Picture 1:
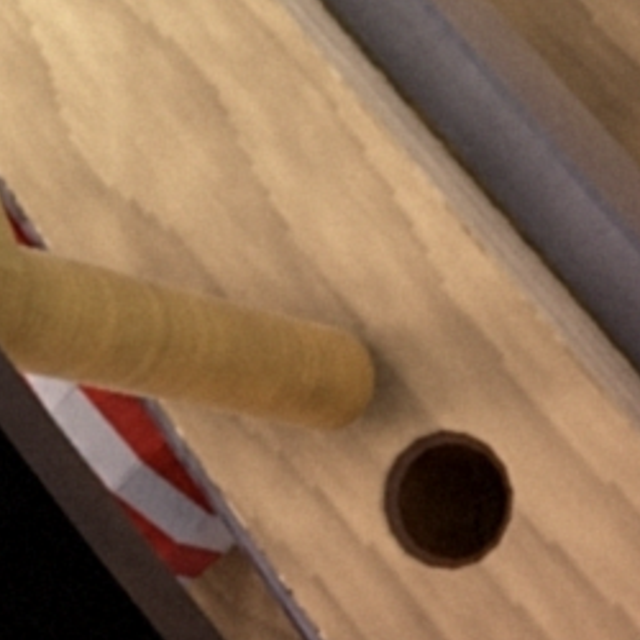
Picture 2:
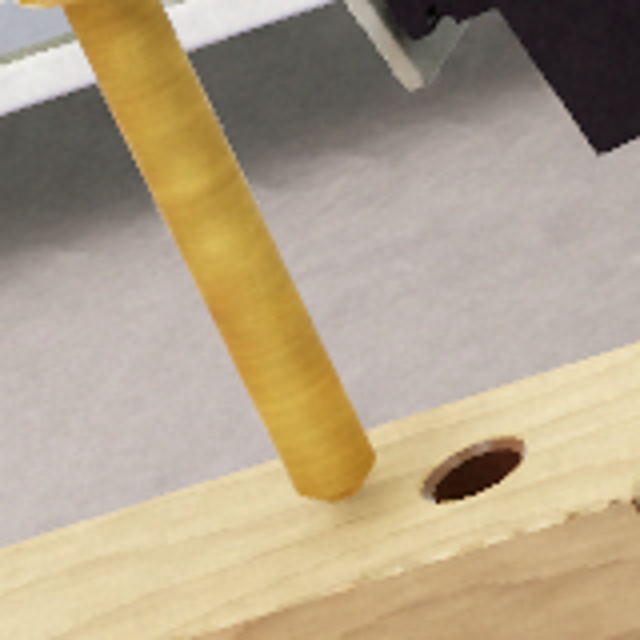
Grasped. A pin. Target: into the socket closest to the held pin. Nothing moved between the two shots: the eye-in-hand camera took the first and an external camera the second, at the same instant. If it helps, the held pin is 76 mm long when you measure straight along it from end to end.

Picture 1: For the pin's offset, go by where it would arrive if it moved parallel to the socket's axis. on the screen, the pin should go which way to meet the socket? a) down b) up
a
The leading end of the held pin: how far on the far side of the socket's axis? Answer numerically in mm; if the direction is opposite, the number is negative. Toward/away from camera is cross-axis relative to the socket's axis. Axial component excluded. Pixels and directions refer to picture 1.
8
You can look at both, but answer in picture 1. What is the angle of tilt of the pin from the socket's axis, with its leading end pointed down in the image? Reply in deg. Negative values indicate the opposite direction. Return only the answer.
-3
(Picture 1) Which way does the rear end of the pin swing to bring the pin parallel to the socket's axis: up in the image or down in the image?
up
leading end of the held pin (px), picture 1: (336, 381)
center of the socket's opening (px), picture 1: (445, 498)
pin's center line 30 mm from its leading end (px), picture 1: (63, 318)
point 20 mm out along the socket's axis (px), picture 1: (283, 447)
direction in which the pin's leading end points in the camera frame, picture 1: [0.61, 0.24, 0.75]
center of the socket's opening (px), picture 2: (472, 468)
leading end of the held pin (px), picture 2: (343, 488)
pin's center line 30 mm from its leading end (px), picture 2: (166, 119)
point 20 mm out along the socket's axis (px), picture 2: (350, 220)
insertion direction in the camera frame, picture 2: [0.43, 0.81, 0.40]
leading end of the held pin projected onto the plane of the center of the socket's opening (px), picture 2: (353, 509)
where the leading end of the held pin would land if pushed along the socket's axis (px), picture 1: (349, 386)
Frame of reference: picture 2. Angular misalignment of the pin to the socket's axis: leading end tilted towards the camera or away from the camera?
away
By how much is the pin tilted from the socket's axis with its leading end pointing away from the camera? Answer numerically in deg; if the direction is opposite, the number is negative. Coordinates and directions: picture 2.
3
